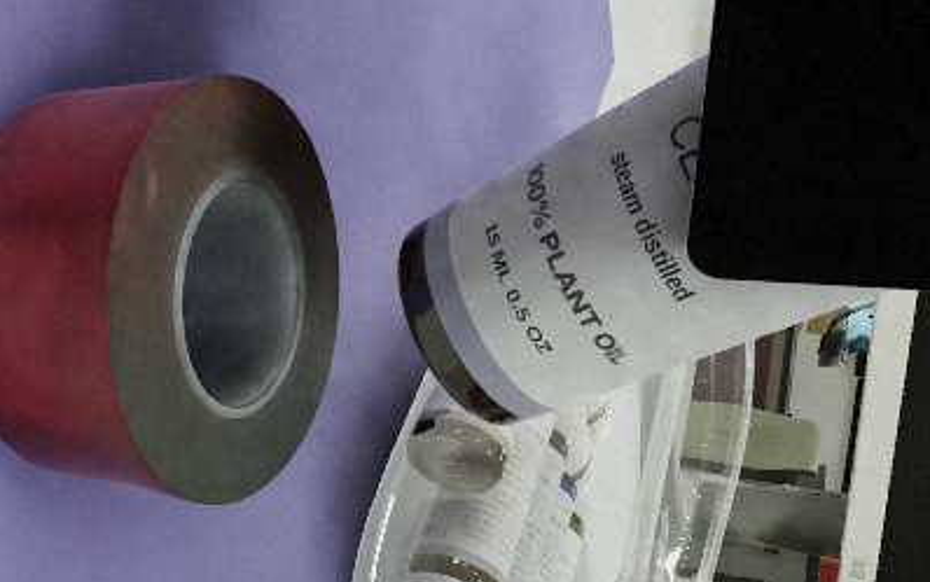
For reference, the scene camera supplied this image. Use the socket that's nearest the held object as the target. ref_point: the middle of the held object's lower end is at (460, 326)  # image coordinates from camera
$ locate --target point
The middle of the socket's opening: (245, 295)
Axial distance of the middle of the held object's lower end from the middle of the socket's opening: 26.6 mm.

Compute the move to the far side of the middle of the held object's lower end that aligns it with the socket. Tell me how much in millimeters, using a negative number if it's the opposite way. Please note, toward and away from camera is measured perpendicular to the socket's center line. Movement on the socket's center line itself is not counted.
-0.5

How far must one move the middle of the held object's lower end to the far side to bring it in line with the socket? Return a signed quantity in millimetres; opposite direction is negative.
-0.5

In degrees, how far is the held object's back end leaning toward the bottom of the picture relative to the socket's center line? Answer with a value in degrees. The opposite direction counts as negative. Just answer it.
-26

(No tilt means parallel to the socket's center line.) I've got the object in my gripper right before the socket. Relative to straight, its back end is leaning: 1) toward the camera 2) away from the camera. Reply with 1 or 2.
1

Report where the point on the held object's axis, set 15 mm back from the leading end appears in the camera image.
(597, 261)

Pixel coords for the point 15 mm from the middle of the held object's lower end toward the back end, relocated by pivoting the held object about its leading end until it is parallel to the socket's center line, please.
(614, 334)

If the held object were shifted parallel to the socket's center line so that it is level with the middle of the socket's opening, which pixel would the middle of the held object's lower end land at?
(246, 314)
